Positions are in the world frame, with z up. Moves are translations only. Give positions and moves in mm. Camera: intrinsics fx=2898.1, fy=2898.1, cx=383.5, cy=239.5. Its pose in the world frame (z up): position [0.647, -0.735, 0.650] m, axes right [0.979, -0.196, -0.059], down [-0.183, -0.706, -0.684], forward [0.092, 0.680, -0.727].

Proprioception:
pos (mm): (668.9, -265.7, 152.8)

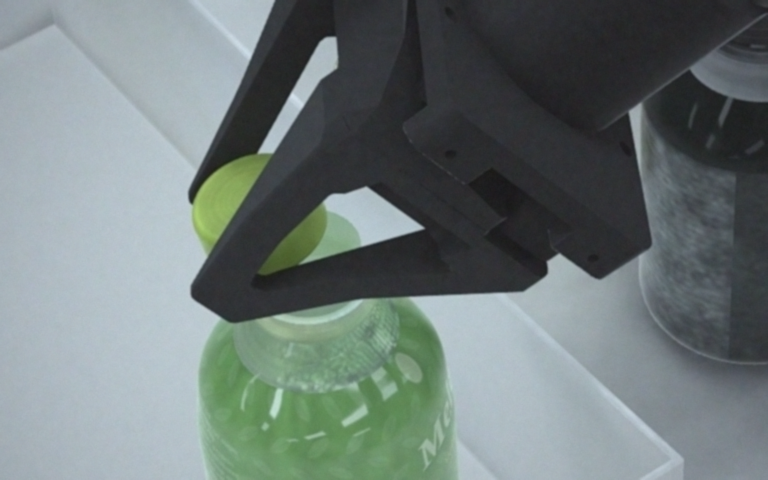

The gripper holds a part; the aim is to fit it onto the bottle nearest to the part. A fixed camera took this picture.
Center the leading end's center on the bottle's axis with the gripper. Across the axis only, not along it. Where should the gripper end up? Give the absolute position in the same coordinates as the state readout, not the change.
(678.0, -266.8, 152.8)

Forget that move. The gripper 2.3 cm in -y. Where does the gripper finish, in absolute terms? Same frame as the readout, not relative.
(668.9, -288.7, 152.8)
